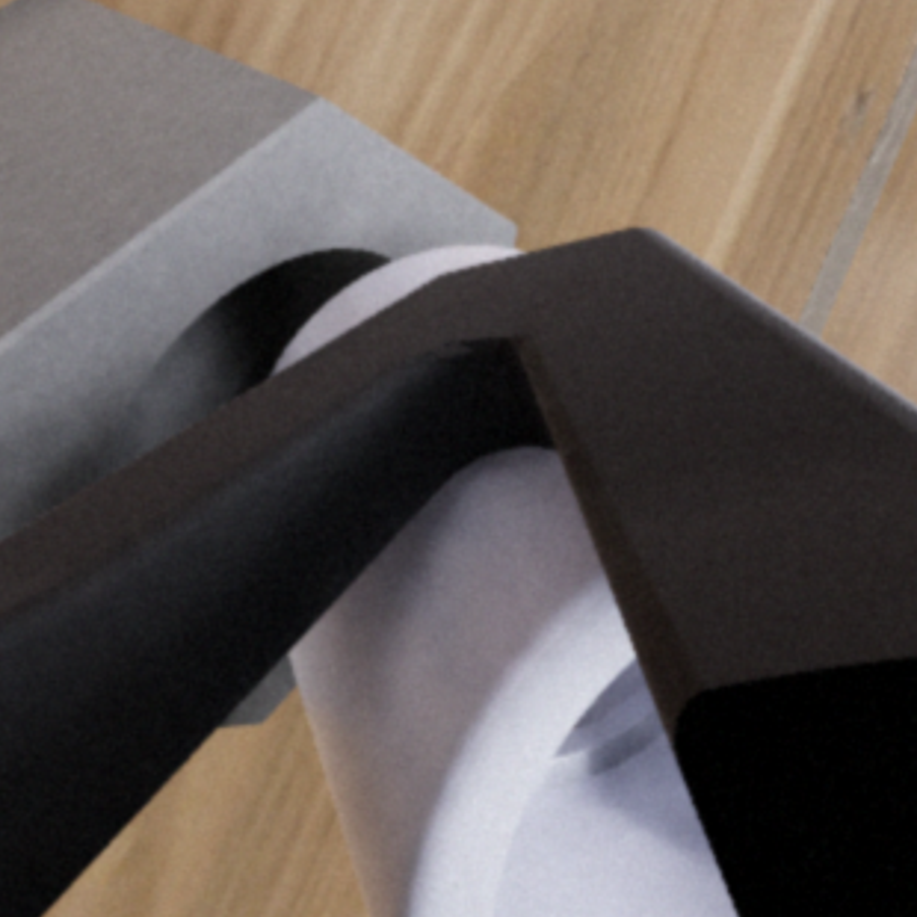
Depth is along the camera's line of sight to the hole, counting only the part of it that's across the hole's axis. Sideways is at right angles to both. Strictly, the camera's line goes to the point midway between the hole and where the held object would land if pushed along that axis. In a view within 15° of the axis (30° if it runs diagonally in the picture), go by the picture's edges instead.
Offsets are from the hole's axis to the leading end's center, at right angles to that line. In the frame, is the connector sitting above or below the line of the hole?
Above
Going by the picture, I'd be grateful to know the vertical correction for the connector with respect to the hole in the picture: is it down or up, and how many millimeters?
Down, 7.7 mm
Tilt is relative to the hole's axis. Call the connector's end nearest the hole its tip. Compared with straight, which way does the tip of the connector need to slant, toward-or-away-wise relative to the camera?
Toward the camera
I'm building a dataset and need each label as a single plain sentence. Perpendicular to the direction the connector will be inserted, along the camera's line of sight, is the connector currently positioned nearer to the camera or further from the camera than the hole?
It is positioned further from the camera.
